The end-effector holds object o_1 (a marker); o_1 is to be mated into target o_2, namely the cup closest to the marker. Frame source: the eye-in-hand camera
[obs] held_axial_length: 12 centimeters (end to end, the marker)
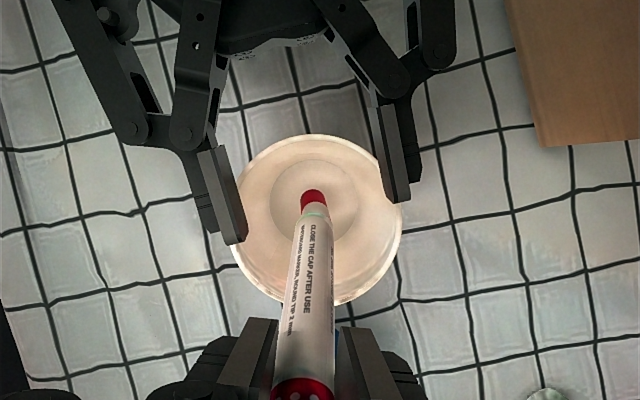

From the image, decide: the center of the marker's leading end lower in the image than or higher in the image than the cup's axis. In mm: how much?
4.7 mm higher
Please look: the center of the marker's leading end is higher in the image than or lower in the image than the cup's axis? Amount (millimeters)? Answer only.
4.7 mm higher
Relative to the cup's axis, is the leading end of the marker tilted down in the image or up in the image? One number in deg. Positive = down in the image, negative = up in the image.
-20
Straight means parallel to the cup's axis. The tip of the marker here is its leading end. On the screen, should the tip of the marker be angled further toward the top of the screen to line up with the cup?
No
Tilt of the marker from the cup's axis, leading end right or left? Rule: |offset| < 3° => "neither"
neither
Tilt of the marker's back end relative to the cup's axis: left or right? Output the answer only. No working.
Left
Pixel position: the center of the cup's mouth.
[314, 223]
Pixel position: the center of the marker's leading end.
[315, 213]
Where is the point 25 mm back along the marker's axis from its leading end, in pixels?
[313, 244]
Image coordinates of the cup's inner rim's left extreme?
[232, 223]
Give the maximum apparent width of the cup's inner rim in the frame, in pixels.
164
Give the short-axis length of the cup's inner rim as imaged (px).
160
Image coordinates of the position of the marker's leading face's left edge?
[302, 213]
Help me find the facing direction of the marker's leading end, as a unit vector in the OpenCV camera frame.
[0.03, -0.43, 0.90]
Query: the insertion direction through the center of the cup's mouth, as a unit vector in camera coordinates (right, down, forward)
[-0.02, -0.09, 1.00]
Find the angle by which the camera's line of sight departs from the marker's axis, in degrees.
27
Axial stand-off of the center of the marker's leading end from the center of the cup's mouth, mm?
Hard to tell from nearly end-on: roughly 0 to 15 mm. A side view would settle it.
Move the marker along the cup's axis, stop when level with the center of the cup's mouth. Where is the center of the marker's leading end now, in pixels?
[315, 212]
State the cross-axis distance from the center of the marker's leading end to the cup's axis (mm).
4.7
